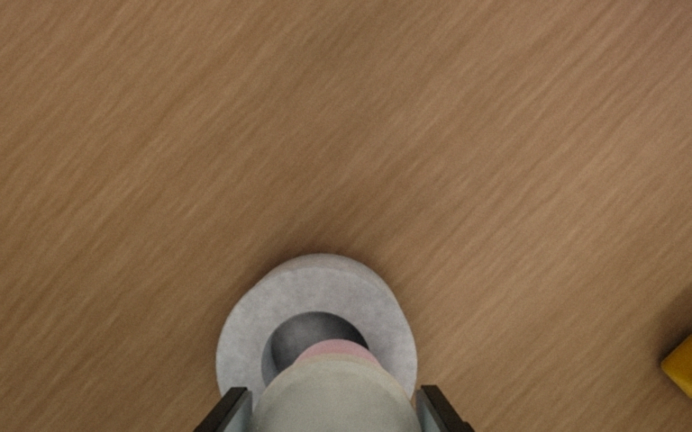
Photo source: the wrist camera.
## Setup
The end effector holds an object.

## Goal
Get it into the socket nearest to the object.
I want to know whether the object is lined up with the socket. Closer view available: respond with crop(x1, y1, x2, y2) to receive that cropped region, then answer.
crop(230, 172, 490, 432)
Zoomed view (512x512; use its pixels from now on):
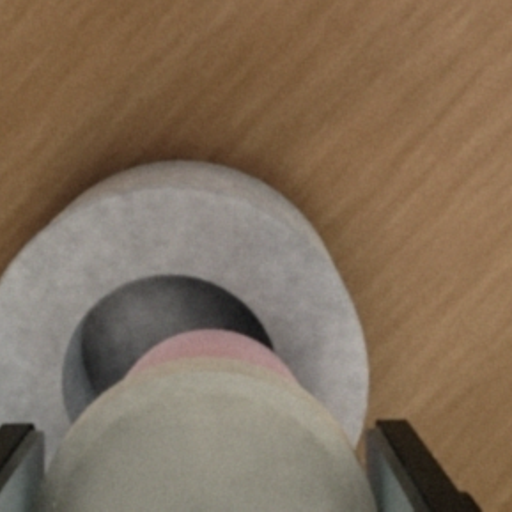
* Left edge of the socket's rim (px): (62, 368)
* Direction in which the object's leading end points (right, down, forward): [-0.01, 0.06, 1.00]
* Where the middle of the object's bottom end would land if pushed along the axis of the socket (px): (210, 416)
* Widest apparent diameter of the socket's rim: 218 px
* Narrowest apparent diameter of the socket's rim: 212 px
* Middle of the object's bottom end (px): (209, 430)
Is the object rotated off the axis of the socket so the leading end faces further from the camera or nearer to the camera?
Further
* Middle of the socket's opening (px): (170, 381)
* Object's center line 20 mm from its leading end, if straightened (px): (206, 480)
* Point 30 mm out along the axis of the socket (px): (157, 448)
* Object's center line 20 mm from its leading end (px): (208, 469)
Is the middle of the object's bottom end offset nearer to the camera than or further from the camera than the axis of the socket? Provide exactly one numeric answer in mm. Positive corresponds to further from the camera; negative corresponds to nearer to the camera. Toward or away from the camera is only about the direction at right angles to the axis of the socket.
7.0
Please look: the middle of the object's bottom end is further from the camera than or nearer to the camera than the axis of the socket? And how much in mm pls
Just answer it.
7.0 mm further
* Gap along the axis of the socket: 6.3 mm
